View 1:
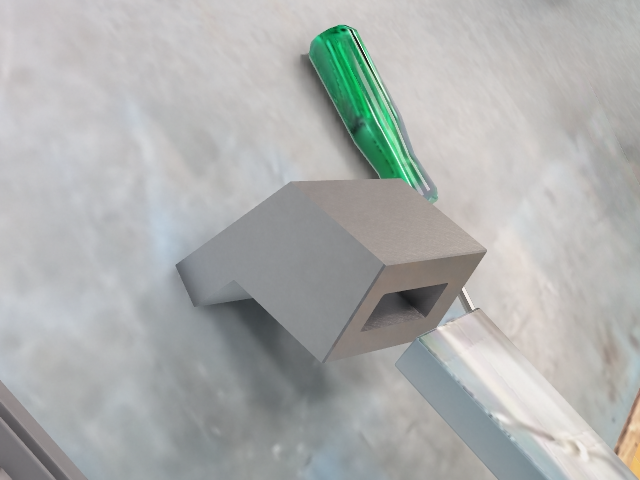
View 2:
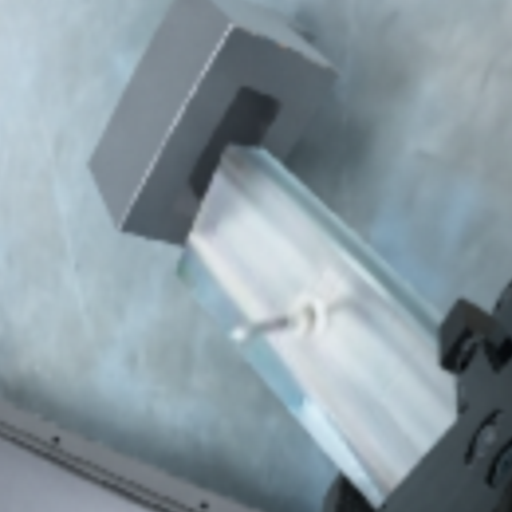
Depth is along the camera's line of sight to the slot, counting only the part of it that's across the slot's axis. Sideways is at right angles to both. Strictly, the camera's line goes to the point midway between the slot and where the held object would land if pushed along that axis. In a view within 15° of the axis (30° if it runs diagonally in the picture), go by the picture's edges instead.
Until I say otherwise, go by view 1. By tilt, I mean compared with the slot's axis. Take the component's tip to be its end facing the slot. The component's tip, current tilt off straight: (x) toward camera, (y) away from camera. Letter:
x

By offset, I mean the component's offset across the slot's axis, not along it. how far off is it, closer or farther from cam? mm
closer, 9.2 mm

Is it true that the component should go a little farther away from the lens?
Yes

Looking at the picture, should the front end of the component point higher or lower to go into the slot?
lower

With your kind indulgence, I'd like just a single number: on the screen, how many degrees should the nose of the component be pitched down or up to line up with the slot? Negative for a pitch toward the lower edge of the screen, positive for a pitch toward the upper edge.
-5.8°
